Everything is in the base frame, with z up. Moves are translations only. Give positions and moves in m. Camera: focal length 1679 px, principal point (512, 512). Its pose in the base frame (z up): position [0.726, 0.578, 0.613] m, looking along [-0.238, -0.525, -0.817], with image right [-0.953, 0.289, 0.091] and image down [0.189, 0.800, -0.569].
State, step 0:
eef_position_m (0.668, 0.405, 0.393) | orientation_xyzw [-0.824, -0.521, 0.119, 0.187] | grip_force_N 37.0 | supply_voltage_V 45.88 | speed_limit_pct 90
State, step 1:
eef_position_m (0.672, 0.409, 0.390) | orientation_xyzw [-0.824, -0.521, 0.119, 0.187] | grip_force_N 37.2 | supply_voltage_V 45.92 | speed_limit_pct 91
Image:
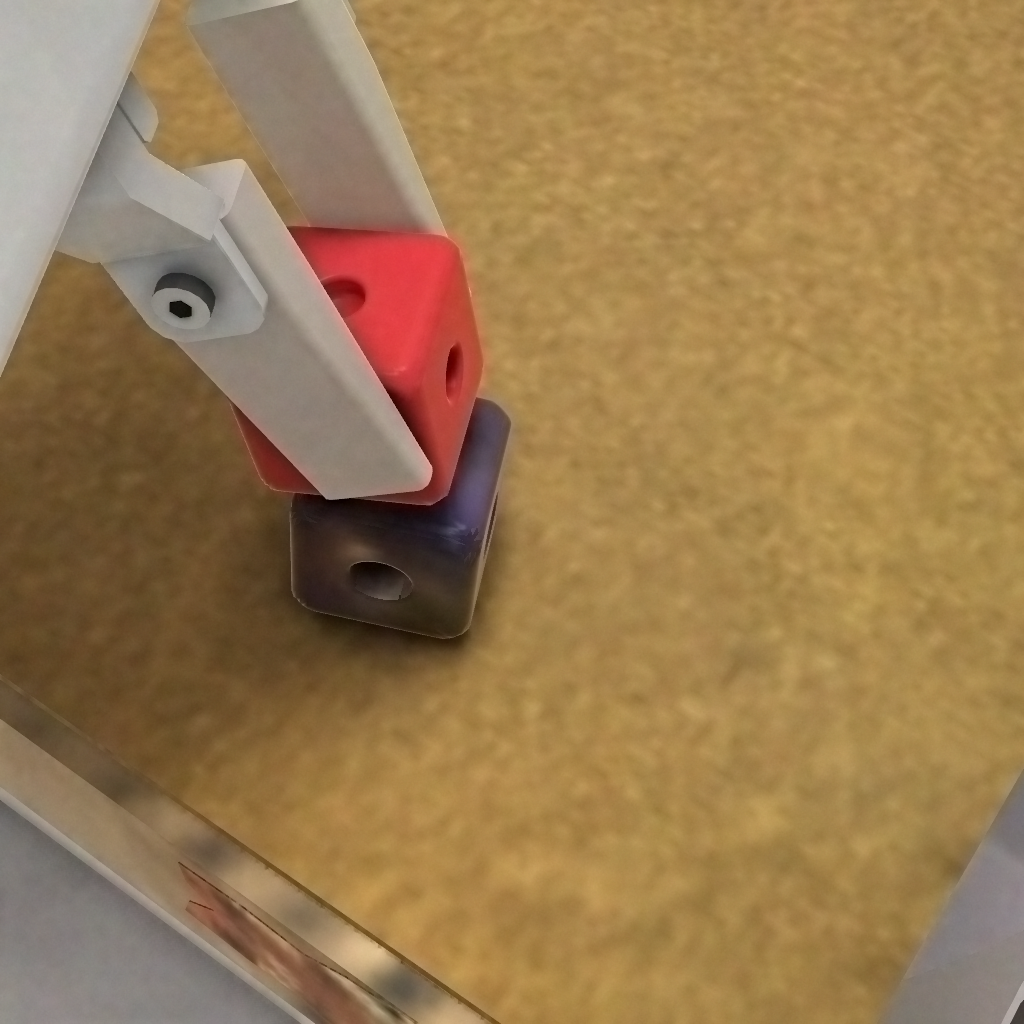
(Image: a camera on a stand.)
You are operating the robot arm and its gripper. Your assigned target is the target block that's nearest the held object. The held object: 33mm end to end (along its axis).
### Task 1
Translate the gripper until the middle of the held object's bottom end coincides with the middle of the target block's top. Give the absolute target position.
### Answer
(0.667, 0.410, 0.384)
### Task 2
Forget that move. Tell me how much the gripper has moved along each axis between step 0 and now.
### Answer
(0.004, 0.004, -0.003)
